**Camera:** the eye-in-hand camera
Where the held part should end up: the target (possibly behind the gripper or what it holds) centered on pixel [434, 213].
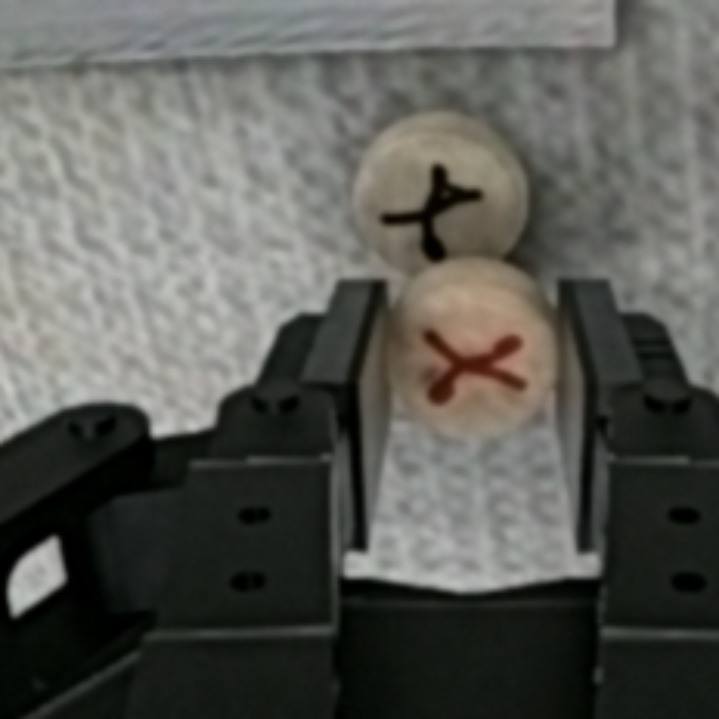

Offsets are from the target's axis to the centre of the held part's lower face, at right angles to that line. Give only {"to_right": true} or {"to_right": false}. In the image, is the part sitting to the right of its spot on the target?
{"to_right": true}
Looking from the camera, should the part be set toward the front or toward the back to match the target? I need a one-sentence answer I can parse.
It should be set toward the front.
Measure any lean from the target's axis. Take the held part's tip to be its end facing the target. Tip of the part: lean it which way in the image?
Right
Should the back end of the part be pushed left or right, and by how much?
Left, 5°
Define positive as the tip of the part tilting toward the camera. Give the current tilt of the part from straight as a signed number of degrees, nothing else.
-6
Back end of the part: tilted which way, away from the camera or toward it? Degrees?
Toward the camera, 6°
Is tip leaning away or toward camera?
away
